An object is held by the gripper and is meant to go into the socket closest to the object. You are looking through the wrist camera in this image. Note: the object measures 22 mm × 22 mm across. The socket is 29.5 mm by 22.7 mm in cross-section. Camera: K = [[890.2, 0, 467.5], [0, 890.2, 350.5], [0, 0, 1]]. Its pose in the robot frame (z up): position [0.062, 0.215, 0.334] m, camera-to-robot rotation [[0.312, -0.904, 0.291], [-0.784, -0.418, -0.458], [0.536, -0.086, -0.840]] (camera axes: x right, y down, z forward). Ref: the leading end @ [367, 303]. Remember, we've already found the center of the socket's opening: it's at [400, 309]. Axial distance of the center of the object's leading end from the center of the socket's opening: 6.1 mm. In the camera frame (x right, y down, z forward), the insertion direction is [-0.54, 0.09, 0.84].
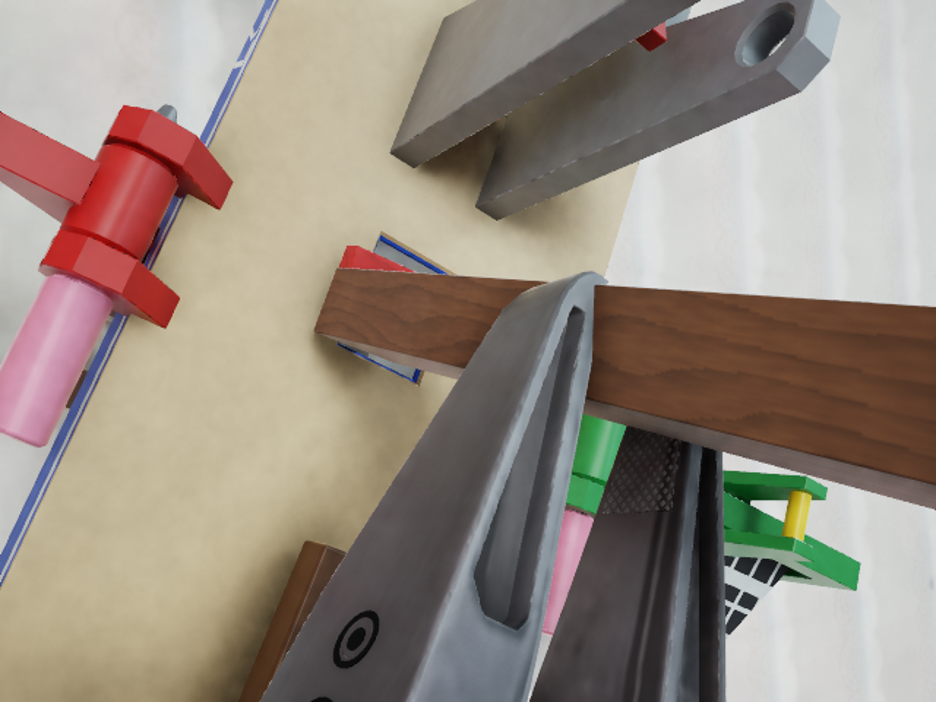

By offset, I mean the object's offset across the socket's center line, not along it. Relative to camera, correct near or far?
Far

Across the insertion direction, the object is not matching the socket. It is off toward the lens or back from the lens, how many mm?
Toward the lens, 11.7 mm.

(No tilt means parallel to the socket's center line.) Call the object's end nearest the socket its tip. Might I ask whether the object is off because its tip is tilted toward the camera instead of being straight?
No

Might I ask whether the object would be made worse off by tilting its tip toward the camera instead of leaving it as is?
No

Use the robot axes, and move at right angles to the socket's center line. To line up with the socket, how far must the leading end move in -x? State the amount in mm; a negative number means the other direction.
-4.8

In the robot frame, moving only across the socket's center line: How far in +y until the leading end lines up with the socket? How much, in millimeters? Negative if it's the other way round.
-11.2

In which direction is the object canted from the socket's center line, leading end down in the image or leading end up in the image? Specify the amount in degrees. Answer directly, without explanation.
10° up

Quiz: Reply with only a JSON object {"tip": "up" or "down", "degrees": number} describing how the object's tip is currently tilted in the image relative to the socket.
{"tip": "up", "degrees": 10}

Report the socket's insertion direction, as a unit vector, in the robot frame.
[0.00, 0.00, -1.00]

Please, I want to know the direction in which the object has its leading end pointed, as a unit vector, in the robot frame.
[0.19, 0.04, -0.98]

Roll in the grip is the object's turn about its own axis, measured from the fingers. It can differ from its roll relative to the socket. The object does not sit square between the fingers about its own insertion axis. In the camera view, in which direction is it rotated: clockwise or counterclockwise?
Counterclockwise

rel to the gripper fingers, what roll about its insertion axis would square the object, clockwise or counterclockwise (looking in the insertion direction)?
clockwise

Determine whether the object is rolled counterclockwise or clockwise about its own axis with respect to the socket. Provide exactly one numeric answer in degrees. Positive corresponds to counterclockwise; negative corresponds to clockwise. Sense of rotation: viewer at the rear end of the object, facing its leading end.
5

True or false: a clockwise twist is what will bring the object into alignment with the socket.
True
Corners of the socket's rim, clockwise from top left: [381, 232], [457, 276], [418, 385], [337, 345]
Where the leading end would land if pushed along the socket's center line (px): [356, 306]
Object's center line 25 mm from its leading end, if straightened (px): [418, 287]
